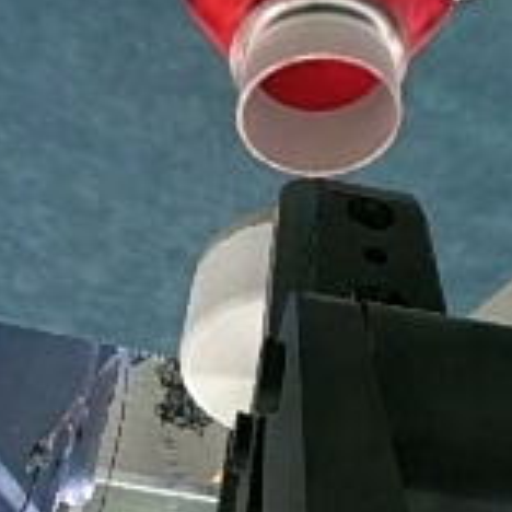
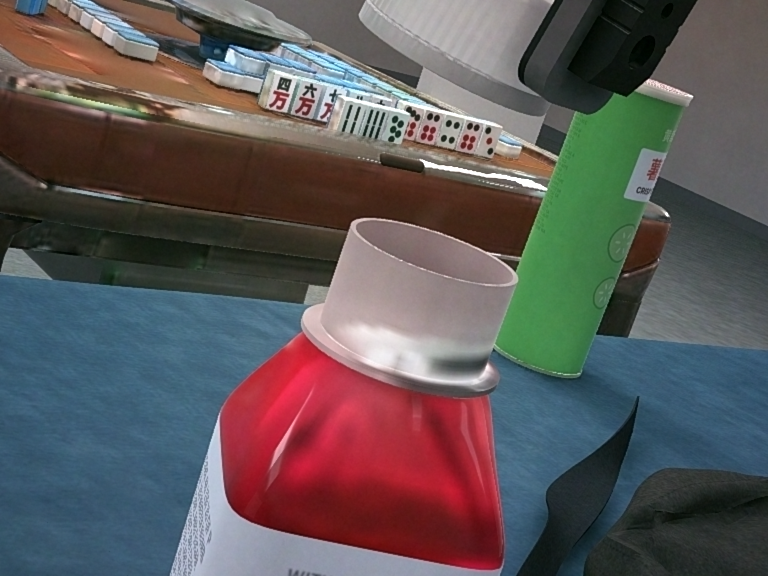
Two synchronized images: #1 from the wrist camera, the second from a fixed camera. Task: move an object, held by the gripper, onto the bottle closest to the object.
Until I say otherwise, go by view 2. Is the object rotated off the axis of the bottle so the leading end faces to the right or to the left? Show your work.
Leading end at (452, 64)
10 mm back along its center line: (477, 17)
If it were straight, that would be at (469, 13)
The difference has a component of 8.8 px to the right
At about 5.28 px/mm, that's 8.8 / 5.28 = 1.7 mm
Its back end leans asin(1.7 / 10) = 10° that way, so its leading end points to the left
Answer: left

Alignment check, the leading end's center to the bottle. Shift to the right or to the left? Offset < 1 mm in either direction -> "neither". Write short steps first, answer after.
Leading end at (452, 64), bottle at (435, 250)
Gap along the axis ≈ 34.0 mm
Pushed straight on, it lands at (396, 229)
Its miss has a component of 43.0 px to the left
Scale that way ≈ 5.11 px/mm
Offset = 43.0 / 5.11 = 8.4 mm
Answer: right

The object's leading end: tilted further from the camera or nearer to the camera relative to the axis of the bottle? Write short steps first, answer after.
If it were straight, the object would be seen about 85° from end-on
It's seen about 82° from end-on
Its back end leans 85 - 82 = 3° nearer to the camera, so its leading end points further from the camera
Answer: further

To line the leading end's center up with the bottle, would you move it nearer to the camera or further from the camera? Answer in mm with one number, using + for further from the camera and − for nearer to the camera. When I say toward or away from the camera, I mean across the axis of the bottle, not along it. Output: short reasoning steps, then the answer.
View 2: leading end at (452, 64), bottle at (435, 250)
View 1: leading end at (307, 287), bottle at (318, 120)
Let g be the gap along the axis, d the offset away from view 2's camera, and s the offset to the right in view 2
s ≈ -8.4 mm
In view 2 it looks 34.7 mm out along the axis: 0.98 g + 0.21 d = 34.7
In view 1 it looks -2.9 mm across the axis (right is positive): -0.91 d - 0.41 s = -2.9
Solving: g = 33.9 mm, d = 7.0 mm
Answer: -7.0
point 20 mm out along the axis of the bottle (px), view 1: (320, 191)
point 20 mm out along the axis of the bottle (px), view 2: (468, 152)
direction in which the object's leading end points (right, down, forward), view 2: [-0.46, 0.83, 0.31]
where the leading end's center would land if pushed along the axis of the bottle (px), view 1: (306, 156)

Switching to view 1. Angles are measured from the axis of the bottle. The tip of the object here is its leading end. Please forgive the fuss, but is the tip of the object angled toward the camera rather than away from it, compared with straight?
No

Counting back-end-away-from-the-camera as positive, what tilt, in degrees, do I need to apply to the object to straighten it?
10 degrees
